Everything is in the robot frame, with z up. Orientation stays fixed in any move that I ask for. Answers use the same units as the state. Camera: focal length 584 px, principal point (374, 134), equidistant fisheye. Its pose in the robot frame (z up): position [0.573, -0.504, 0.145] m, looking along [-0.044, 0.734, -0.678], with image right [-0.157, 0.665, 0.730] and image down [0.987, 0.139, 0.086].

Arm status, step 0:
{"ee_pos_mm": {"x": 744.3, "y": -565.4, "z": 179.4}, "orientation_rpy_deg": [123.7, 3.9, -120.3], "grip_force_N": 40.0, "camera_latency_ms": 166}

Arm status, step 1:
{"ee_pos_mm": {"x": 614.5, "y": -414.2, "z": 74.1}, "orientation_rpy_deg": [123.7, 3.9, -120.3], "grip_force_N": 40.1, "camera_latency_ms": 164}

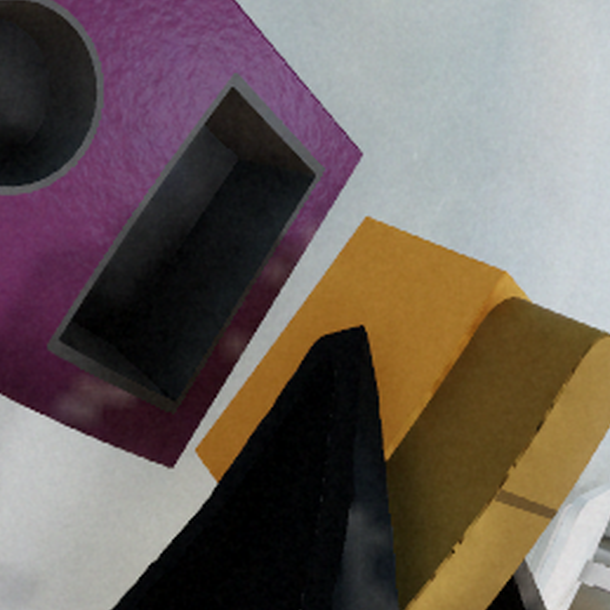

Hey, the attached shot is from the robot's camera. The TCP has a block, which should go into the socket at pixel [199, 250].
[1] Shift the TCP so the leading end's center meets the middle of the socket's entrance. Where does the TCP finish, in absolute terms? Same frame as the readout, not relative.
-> {"x": 593.7, "y": -436.3, "z": 53.5}
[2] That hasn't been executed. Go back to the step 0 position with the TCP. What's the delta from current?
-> {"x": 129.8, "y": -151.2, "z": 105.3}
